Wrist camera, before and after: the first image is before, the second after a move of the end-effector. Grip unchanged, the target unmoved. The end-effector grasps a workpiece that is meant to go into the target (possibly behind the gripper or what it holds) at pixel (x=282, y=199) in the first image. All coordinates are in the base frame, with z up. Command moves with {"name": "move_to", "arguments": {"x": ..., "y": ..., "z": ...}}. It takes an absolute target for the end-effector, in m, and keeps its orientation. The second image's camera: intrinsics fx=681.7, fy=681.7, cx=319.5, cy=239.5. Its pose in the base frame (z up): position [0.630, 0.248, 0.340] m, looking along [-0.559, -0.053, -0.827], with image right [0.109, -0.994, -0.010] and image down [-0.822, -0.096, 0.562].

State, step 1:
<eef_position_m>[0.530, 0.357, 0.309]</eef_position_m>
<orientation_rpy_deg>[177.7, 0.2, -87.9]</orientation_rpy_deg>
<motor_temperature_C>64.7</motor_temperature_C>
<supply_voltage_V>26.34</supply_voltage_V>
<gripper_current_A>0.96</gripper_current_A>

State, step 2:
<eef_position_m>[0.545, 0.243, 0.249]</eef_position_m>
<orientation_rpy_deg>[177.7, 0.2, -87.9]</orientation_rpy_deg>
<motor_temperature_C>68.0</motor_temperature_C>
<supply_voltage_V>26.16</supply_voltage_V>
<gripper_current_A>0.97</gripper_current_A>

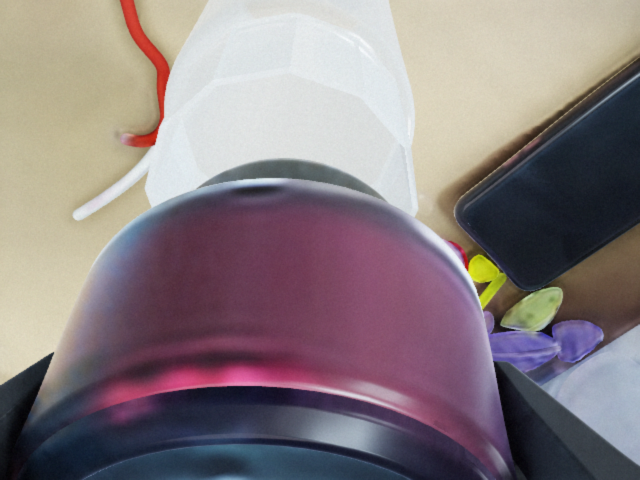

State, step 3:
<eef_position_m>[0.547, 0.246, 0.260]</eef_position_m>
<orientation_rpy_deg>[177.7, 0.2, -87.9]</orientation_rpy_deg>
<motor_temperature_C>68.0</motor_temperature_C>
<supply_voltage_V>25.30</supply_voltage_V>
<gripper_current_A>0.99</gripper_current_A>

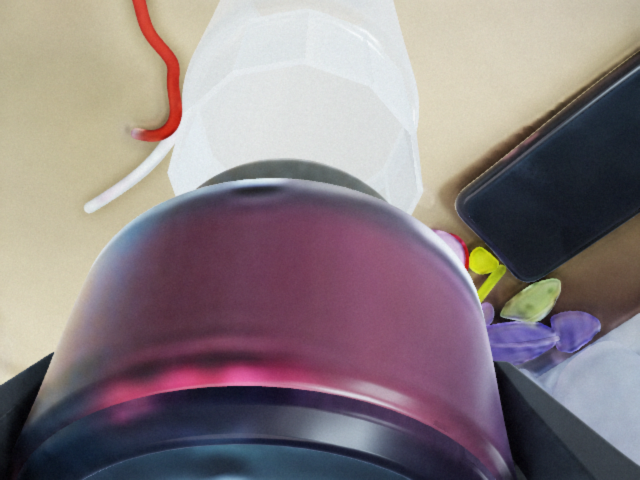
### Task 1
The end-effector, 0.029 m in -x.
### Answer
{"name": "move_to", "arguments": {"x": 0.518, "y": 0.246, "z": 0.260}}
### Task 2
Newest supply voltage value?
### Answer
25.30 V
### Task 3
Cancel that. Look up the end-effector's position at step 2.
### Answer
[0.545, 0.243, 0.249]
